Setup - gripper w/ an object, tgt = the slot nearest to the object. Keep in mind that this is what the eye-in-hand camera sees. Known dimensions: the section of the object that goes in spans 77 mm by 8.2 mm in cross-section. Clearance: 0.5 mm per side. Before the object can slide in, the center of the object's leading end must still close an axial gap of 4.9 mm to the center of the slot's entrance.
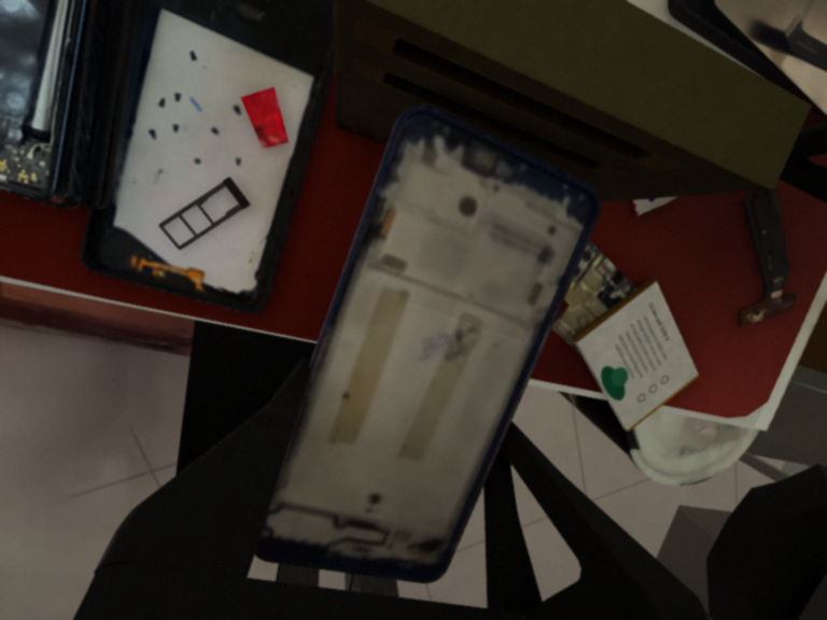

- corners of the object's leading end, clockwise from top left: (421,96), (602,189), (587,191), (415,105)
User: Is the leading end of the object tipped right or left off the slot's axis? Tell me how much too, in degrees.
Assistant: right, 3.1°
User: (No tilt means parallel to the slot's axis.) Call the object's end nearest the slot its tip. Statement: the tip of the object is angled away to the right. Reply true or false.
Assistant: true
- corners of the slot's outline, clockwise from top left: (385,71), (606,165), (589,169), (382,82)
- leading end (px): (512,148)
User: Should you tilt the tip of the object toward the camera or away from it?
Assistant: toward
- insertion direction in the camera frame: [0.30, -0.94, -0.15]
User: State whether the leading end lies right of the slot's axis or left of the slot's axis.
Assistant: right
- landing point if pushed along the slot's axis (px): (518,133)
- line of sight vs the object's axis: 71.1°
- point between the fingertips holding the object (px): (406,400)
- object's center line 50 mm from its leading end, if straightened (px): (464,292)
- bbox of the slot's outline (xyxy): [382, 71, 606, 169]
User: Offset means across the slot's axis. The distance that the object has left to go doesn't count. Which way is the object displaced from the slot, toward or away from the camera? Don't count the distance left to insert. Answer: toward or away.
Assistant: away
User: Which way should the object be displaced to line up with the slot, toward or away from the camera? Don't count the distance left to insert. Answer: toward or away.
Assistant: toward
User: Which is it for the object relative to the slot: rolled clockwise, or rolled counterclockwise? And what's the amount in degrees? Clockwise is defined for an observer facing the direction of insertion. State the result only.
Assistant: clockwise, 1.0°
